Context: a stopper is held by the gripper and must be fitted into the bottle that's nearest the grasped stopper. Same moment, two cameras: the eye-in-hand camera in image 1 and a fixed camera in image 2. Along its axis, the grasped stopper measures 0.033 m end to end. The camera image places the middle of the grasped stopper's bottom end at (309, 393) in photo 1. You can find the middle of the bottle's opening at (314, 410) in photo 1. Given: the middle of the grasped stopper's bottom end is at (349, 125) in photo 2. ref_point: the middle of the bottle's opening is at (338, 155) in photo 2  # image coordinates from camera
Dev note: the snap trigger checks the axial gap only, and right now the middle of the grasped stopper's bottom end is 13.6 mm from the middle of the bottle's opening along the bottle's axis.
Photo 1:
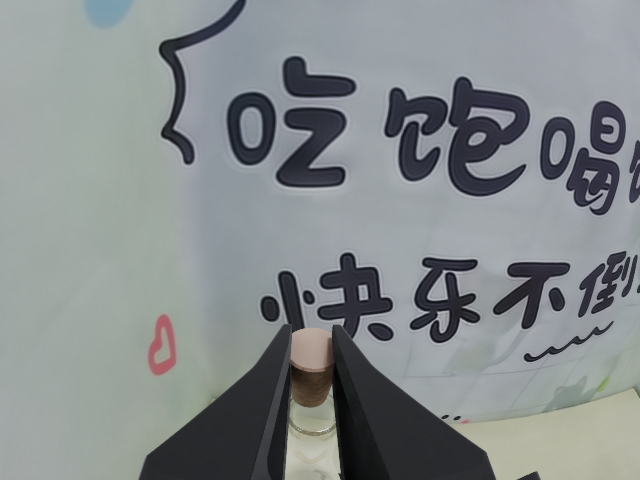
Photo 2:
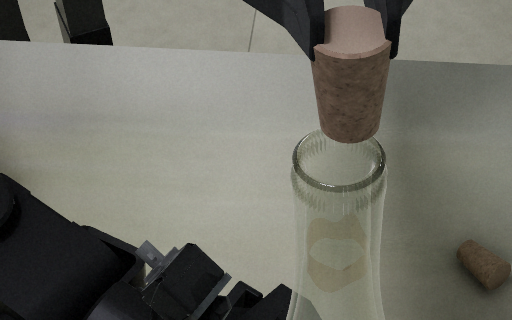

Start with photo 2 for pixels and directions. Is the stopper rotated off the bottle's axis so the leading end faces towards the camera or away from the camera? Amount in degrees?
Towards, 1.2°

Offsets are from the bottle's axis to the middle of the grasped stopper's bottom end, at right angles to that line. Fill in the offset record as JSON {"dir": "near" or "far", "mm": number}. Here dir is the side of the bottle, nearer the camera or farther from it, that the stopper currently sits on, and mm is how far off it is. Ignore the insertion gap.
{"dir": "near", "mm": 1.4}

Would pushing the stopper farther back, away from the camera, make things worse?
No

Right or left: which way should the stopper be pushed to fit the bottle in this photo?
It should be pushed to the left.

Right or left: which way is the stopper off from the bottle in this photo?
It's off to the right.

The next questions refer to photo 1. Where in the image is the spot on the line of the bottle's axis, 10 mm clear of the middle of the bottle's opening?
(314, 400)

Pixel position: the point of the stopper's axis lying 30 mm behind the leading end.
(312, 352)

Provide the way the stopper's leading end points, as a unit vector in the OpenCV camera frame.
[-0.07, 0.89, 0.45]

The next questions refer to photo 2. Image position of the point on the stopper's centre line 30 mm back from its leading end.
(350, 39)

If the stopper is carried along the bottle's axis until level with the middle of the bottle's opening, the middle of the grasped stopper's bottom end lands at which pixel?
(348, 158)

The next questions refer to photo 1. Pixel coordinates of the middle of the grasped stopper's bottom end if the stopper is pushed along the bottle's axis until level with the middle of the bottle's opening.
(308, 407)

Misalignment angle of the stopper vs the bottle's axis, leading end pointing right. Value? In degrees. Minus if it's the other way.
-1.2
